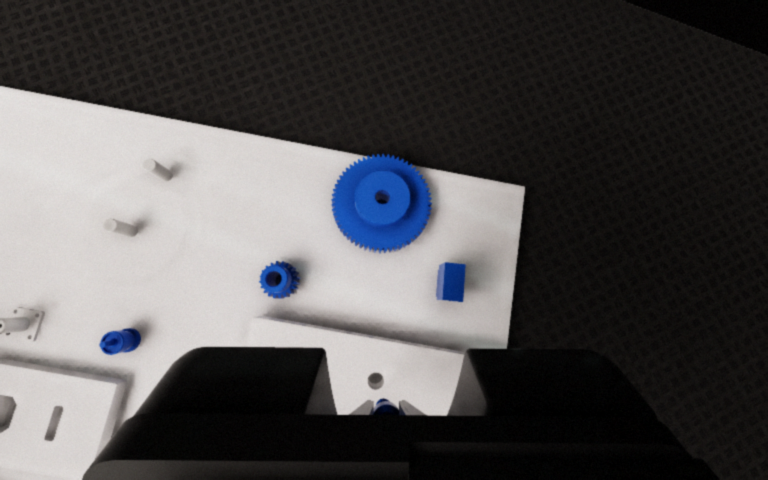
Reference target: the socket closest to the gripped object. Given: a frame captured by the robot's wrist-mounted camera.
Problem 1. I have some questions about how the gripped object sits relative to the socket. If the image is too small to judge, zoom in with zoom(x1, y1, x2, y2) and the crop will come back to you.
zoom(340, 360, 440, 460)
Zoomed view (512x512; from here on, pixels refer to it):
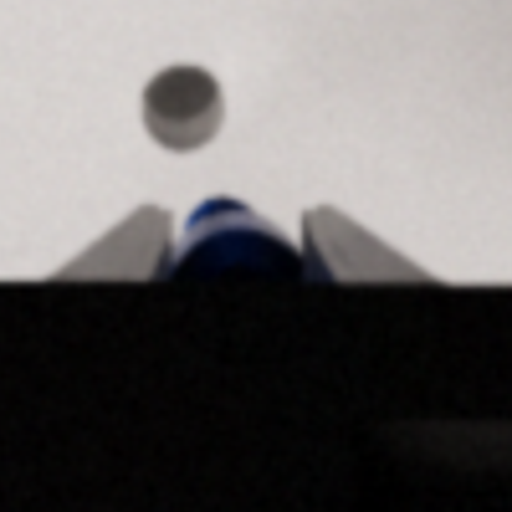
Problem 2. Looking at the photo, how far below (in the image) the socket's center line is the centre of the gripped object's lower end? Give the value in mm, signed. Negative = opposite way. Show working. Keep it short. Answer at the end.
Leading end at (222, 241), socket at (183, 107)
Gap along the axis ≈ 27.0 mm
Pushed straight in, it lands at (209, 165)
Its miss has a component of 58.5 px toward the bottom of the picture
Scale that way ≈ 9.67 px/mm
Offset = 58.5 / 9.67 = 6.0 mm
Final answer: 6.0
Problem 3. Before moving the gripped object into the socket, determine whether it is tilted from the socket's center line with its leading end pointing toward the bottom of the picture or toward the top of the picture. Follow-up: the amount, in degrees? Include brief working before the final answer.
Leading end at (222, 241)
10 mm back along its center line: (227, 264)
If it were straight, that would be at (228, 275)
The difference has a component of 11.2 px toward the top of the picture
At about 12.04 px/mm, that's 11.2 / 12.04 = 0.9 mm
Its tail end leans asin(0.9 / 10) = 5° that way, so its leading end points toward the bottom of the picture
Final answer: 5° down
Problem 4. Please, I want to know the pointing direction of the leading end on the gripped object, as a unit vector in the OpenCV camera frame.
[-0.05, 0.26, 0.97]
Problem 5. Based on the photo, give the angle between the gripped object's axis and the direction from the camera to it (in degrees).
11
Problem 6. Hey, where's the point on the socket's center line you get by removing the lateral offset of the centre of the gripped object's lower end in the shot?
(192, 173)
